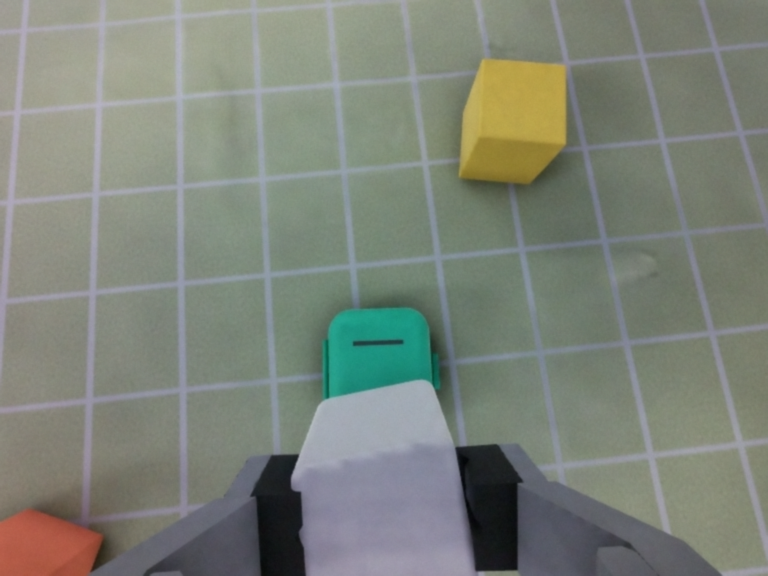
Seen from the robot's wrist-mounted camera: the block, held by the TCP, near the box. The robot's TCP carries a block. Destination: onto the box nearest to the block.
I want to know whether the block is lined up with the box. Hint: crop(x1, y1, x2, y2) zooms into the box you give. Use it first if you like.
crop(220, 210, 560, 550)
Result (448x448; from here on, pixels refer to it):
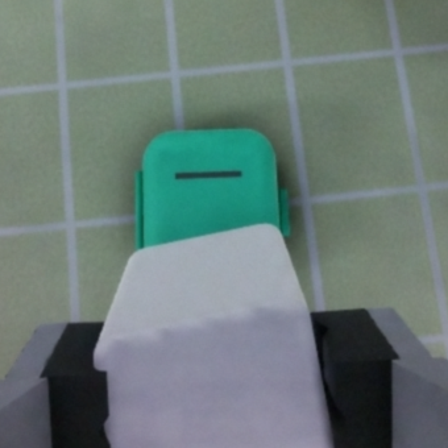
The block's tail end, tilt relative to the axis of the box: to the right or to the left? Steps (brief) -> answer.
Leading end at x=215, y=308
30 mm back along its center line: x=223, y=405
If it were straight, that would be at x=216, y=364
The difference has a component of 7.0 px to the right
At about 6.78 px/mm, that's 7.0 / 6.78 = 1.0 mm
Its tail end leans asin(1.0 / 30) = 2° that way, so its leading end points to the left
Final answer: Right
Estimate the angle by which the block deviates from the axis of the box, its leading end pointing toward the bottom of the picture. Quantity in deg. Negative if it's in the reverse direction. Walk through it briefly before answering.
Leading end at x=215, y=308
30 mm back along its center line: x=223, y=405
If it were straight, that would be at x=216, y=364
The difference has a component of 43.1 px toward the bottom of the picture
At about 7.37 px/mm, that's 43.1 / 7.37 = 5.8 mm
Its tail end leans asin(5.8 / 30) = 11° that way, so its leading end points toward the top of the picture
Final answer: -11
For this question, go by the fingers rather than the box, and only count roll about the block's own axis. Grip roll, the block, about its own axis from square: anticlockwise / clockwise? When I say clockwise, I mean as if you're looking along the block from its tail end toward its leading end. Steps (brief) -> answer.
Across its leading end, its midline runs from x=138, y=324 to x=291, y=293
Square in the fingers, that would run from x=136, y=312 to x=293, y=304
So it's rolled about 9° anticlockwise
Final answer: Anticlockwise
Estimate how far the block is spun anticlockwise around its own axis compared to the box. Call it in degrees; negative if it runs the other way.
9
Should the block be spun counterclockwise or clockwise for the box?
Clockwise
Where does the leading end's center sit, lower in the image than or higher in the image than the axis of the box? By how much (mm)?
16.0 mm lower
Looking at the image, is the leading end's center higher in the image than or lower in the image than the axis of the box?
Lower
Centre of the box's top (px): x=210, y=218
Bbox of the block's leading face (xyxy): [123, 218, 305, 398]
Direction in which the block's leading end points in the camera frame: [-0.04, -0.03, 1.00]
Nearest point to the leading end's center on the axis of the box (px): x=209, y=231
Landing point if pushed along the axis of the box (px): x=215, y=277
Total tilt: 11°
